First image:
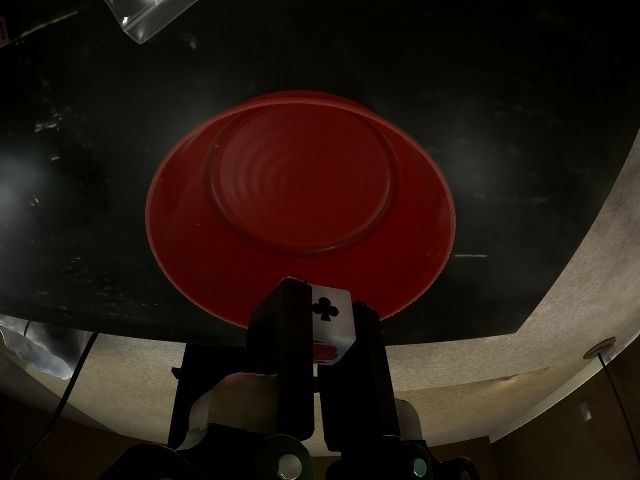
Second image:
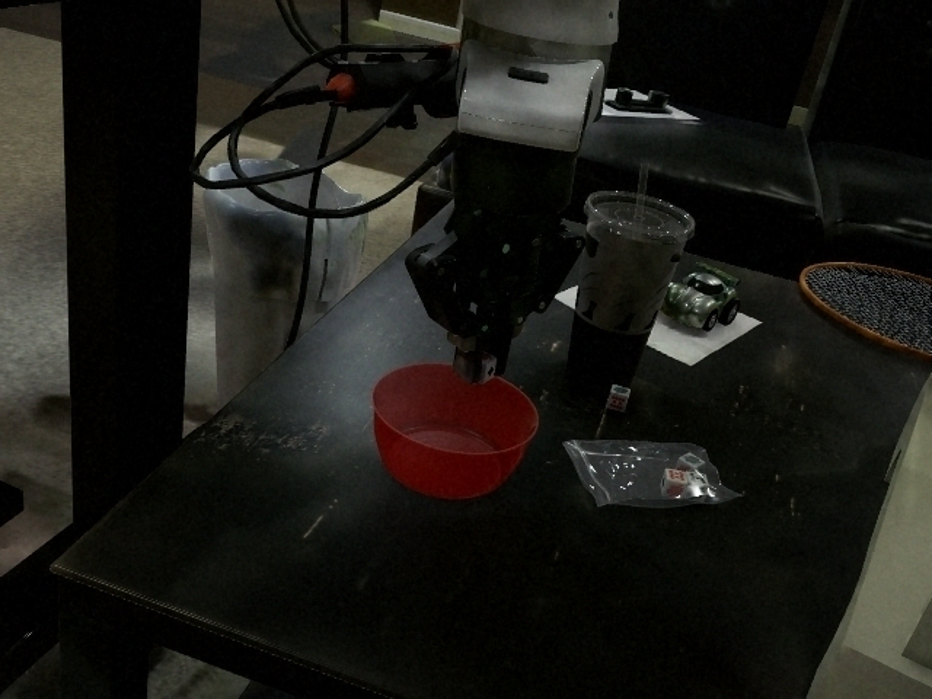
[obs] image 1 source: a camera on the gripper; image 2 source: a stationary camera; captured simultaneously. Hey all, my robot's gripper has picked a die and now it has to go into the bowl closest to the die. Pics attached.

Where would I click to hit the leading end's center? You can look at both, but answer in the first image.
(314, 301)
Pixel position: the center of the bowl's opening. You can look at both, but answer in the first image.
(298, 256)
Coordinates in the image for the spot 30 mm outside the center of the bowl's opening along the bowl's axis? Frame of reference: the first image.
(296, 325)
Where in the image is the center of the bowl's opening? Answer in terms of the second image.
(455, 404)
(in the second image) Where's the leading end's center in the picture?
(478, 376)
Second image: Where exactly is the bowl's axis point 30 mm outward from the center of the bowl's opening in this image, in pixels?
(462, 367)
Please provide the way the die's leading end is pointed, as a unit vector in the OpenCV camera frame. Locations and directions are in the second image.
[-0.17, 0.87, 0.47]
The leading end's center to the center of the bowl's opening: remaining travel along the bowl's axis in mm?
30.3 mm
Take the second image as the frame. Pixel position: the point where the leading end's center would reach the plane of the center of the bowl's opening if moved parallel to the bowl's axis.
(470, 414)
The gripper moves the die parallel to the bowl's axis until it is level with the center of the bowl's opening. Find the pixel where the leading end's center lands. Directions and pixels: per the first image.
(314, 230)
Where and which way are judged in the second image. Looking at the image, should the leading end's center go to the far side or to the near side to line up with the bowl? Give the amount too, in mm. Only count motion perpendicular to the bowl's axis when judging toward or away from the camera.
Far side, 8.0 mm
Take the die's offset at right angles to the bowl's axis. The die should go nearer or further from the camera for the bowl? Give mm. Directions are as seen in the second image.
Further, 8.0 mm.
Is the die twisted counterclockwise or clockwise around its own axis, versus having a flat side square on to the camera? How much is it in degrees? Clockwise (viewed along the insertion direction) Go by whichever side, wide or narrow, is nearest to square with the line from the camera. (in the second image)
Can't tell exactly from this view: somewhere between 46° clockwise and 17° clockwise. I'd look again from closer, or from another side.
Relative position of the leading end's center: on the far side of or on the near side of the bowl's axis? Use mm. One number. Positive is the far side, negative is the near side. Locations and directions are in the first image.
-13.1
